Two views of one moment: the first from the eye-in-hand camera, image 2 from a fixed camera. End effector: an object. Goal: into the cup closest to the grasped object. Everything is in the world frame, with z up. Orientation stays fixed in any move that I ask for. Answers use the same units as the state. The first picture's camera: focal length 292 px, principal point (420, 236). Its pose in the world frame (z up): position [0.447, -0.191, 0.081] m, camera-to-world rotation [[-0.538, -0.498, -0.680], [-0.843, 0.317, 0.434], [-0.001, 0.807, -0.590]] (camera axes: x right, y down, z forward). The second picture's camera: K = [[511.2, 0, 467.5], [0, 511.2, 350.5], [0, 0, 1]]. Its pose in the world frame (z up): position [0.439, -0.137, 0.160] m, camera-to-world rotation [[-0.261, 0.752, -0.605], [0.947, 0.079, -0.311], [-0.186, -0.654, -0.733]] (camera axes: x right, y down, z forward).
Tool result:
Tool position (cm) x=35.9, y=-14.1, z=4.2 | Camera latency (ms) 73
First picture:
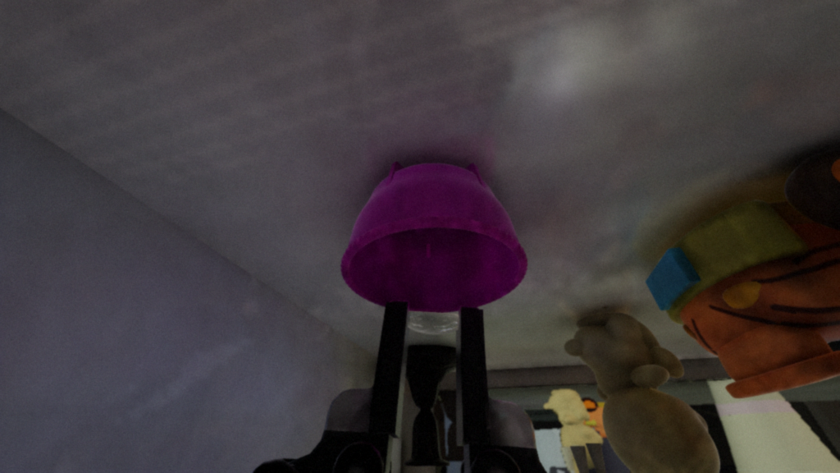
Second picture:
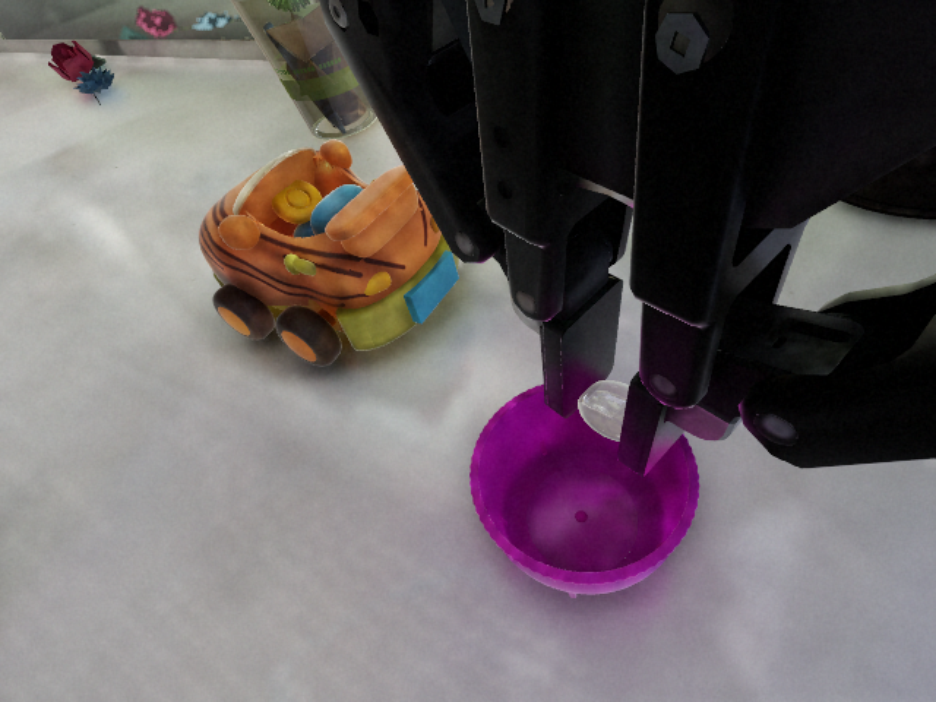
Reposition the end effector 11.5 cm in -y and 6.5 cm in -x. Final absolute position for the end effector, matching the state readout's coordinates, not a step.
x=29.4, y=-25.6, z=4.2
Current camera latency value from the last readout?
73 ms
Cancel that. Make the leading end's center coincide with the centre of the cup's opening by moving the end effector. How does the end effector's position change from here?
x=1.3, y=-0.8, z=-0.5
